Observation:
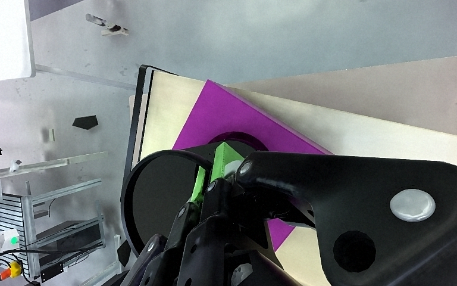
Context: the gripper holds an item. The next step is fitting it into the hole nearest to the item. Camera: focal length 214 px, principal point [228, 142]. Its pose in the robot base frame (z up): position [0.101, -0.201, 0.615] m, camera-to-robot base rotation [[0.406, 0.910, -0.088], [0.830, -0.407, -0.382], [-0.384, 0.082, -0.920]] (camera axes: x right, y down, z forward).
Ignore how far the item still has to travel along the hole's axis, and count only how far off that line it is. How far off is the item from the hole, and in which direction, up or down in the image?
6.2 mm down

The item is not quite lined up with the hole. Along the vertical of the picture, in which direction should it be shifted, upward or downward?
Upward

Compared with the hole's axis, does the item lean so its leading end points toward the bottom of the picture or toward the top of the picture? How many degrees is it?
down, 0.1°

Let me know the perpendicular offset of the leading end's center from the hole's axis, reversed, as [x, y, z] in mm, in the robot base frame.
[-5.5, 2.8, 0.0]

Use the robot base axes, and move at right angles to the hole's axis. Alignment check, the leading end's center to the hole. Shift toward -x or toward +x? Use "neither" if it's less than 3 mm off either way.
-x

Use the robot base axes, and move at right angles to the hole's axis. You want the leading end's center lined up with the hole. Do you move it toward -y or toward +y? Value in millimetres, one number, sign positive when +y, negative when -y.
2.8
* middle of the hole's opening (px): [234, 173]
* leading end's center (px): [234, 179]
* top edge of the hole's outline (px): [234, 131]
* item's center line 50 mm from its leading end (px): [210, 195]
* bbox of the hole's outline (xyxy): [198, 131, 276, 213]
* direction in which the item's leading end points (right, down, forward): [0.38, -0.08, 0.92]
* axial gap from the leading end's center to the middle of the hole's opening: 1.1 mm
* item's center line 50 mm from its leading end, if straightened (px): [210, 195]
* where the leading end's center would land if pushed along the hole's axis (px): [234, 179]
